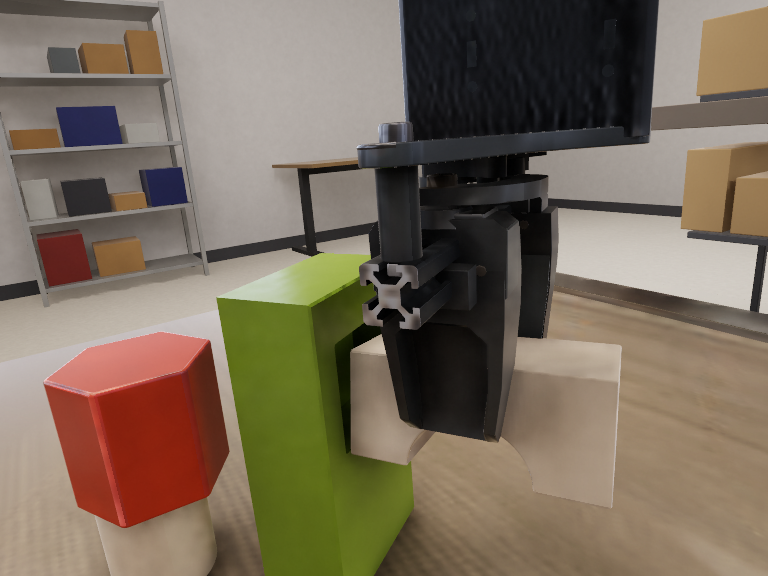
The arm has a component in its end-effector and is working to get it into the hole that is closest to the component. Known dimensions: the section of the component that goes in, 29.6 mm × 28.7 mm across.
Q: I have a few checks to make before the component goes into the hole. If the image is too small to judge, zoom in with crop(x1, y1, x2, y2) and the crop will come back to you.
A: crop(280, 146, 710, 576)
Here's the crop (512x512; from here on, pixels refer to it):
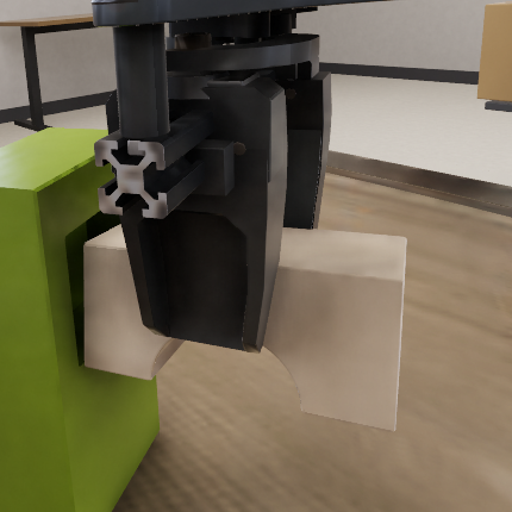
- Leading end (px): (112, 284)
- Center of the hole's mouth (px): (106, 272)
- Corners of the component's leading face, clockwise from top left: (79, 242), (136, 212), (138, 318), (83, 367)
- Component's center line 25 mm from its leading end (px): (212, 299)
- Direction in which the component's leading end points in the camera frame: [-0.90, -0.05, 0.43]
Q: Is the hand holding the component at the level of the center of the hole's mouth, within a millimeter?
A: Yes
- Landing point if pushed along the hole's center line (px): (108, 283)
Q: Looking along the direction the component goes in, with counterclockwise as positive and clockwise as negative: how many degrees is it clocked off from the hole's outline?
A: -8°
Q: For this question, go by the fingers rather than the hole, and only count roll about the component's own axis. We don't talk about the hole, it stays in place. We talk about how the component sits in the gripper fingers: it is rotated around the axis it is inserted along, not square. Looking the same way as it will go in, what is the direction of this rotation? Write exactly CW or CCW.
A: CW
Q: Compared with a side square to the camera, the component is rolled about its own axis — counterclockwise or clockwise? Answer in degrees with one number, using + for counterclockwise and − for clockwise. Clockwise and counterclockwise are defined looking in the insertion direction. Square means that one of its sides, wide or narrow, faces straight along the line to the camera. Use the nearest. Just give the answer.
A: 22
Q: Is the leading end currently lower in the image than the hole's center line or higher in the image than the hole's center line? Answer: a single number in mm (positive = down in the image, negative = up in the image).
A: 3
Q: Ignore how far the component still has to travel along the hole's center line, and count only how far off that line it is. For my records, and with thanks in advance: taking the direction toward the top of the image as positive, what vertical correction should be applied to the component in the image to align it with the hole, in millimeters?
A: +3 mm
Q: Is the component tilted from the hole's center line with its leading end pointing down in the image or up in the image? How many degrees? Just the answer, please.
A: 1° down
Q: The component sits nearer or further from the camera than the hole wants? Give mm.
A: Further, 2 mm.
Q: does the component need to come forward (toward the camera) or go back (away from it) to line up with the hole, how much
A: forward, 2 mm
